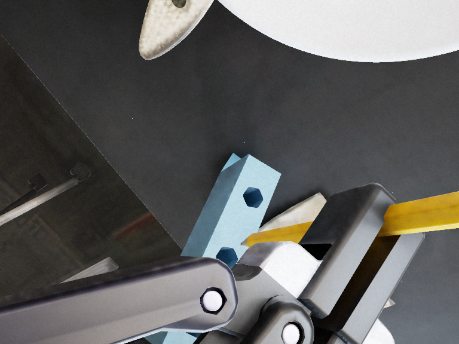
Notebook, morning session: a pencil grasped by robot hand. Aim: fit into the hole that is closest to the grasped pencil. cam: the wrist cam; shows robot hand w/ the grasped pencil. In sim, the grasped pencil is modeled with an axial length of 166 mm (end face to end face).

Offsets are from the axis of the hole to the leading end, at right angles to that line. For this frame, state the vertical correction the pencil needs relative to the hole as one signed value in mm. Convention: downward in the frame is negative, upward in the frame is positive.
-5.8 mm
